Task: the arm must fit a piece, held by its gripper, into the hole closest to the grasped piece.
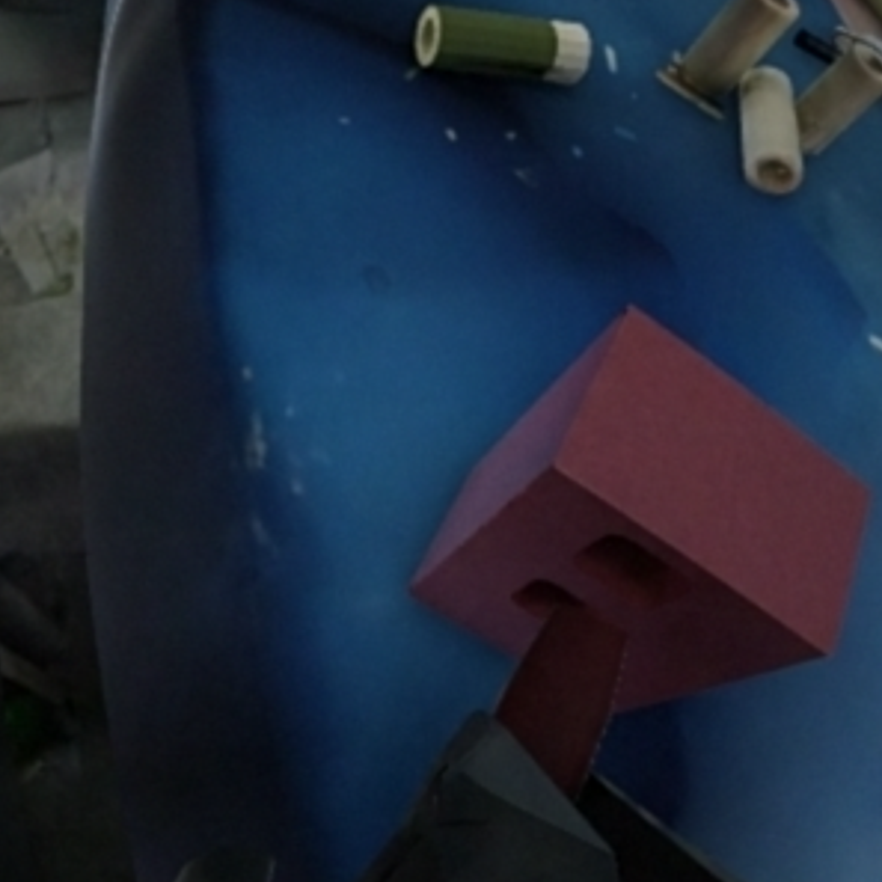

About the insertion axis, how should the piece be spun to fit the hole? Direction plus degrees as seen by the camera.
CW 14°
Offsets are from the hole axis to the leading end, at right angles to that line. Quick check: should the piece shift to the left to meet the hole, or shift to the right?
It should shift to the right.
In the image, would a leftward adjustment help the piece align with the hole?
No
